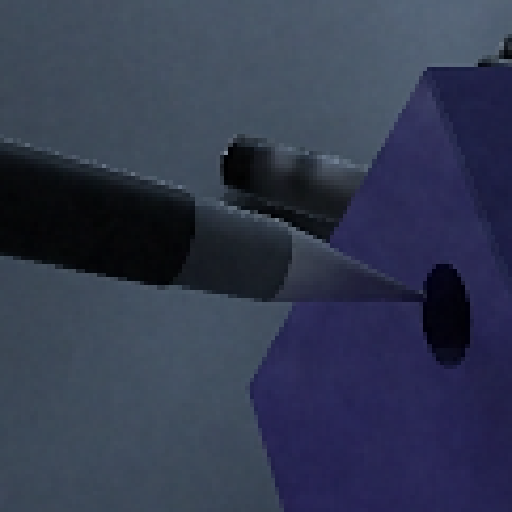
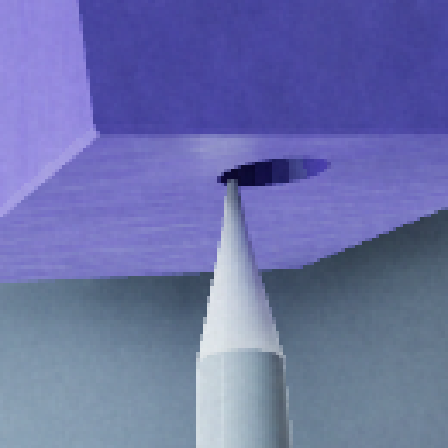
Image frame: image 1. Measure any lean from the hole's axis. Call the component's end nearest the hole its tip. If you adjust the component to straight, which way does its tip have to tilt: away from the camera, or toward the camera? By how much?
Toward the camera, 5 degrees
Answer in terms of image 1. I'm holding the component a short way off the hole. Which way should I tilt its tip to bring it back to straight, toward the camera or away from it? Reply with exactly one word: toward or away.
toward
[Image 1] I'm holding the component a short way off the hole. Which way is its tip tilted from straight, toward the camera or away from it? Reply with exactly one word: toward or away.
away
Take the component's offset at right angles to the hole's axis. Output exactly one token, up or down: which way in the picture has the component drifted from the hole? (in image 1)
up
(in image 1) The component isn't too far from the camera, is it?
Yes, it is.
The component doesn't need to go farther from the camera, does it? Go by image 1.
No, it doesn't.
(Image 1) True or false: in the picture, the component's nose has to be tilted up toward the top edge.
True
